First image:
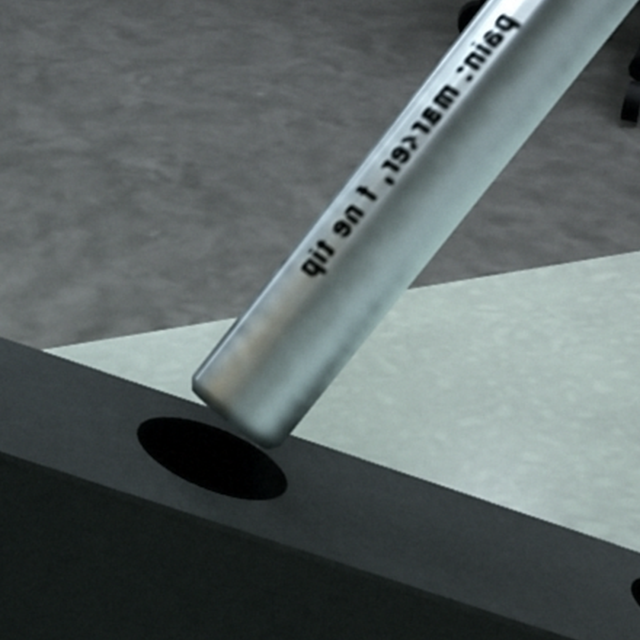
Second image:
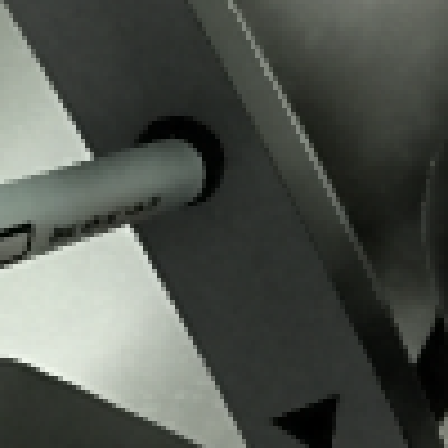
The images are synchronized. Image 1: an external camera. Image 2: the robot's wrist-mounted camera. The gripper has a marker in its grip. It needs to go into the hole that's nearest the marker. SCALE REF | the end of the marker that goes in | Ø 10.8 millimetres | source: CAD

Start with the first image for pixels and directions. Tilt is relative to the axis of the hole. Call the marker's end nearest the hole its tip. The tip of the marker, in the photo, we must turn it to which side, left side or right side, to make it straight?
right

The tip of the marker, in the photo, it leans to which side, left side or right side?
left

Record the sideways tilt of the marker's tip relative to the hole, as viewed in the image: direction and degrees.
Left, 15.9°

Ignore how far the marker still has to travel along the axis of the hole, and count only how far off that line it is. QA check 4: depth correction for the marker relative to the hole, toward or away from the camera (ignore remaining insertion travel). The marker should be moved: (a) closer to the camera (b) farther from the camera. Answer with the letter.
b

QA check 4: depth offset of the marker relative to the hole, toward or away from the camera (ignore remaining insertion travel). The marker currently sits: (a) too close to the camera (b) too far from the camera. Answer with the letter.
a

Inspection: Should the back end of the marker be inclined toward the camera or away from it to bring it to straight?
The back end should be inclined 17.4° toward the camera.

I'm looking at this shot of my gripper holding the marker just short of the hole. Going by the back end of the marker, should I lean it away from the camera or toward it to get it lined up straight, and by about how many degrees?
Toward the camera, 17.4°
